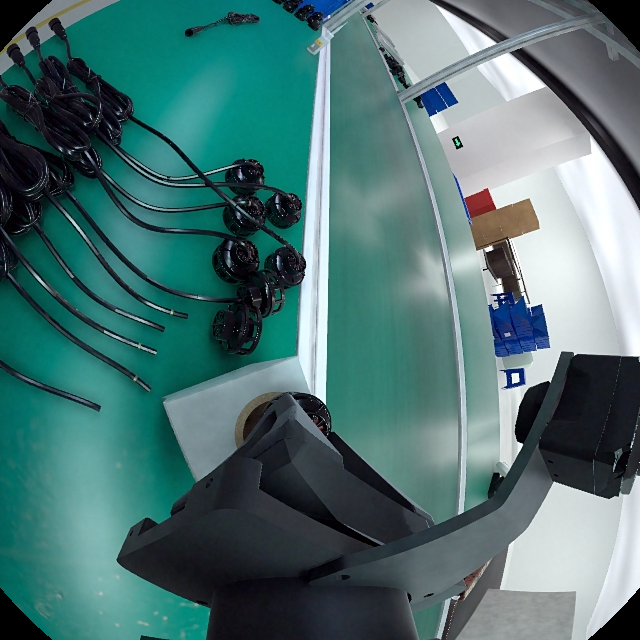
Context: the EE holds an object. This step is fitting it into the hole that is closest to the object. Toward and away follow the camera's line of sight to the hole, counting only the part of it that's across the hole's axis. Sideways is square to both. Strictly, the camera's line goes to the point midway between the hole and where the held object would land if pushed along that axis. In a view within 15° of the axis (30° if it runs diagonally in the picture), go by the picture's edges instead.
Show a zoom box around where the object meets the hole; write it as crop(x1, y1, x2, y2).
crop(210, 340, 350, 480)
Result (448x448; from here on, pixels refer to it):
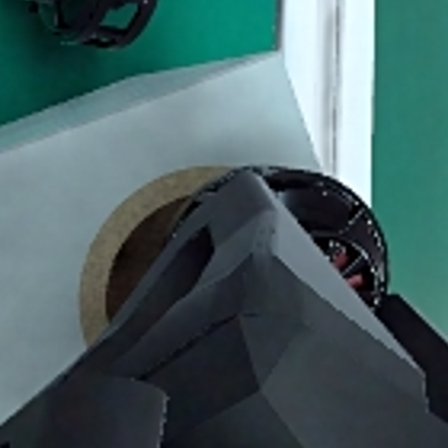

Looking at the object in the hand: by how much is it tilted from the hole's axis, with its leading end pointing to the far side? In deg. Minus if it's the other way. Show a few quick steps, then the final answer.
If it were straight, the object would be seen about 22° from end-on
It's seen about 25° from end-on
Its back end leans 25 - 22 = 3° to the far side, so its leading end points to the near side
=> -3

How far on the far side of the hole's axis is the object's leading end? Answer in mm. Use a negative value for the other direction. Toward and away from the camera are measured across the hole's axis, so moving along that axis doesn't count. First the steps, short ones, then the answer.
Leading end at (259, 267), hole at (214, 299)
Gap along the axis ≈ 3.2 mm
Pushed straight in, it lands at (253, 264)
Its miss has a component of 18.6 px to the far side
Scale that way ≈ 5.06 px/mm
Offset = 18.6 / 5.06 = 3.7 mm
=> +3.7
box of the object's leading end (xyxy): [158, 164, 352, 365]
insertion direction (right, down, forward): [-0.44, 0.18, 0.88]
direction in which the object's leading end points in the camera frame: [-0.47, 0.14, 0.87]
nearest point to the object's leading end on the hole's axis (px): (219, 303)
